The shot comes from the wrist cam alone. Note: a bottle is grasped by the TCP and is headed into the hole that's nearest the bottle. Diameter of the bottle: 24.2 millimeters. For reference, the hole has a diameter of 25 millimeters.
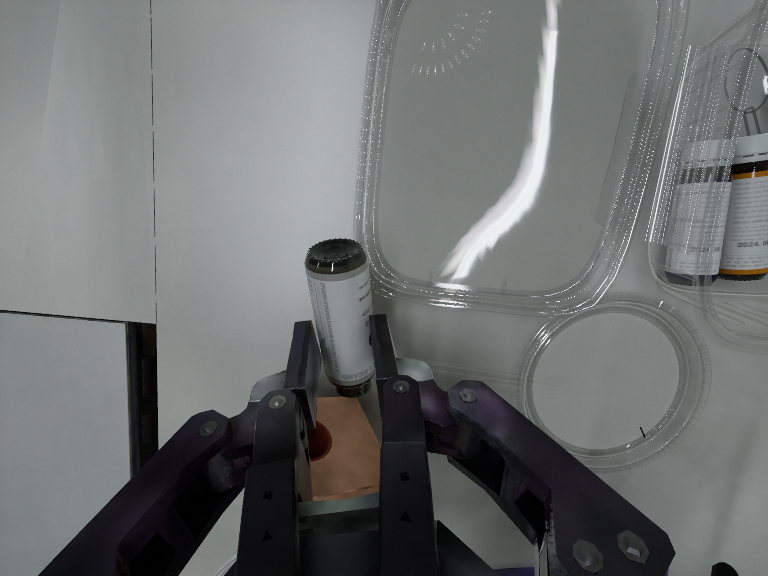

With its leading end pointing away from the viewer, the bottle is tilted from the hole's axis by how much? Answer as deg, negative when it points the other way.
+12

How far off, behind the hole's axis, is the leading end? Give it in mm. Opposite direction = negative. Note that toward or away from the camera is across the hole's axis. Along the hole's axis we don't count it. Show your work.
Leading end at [353, 382], hole at [305, 437]
Gap along the axis ≈ 38.1 mm
Pushed straight in, it lands at [330, 440]
Its miss has a component of 6.3 px away from the viewer
Scale that way ≈ 1.54 px/mm
Offset = 6.3 / 1.54 = 4.1 mm
=> +4.1
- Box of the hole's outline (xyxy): [279, 418, 329, 459]
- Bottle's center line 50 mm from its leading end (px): [341, 294]
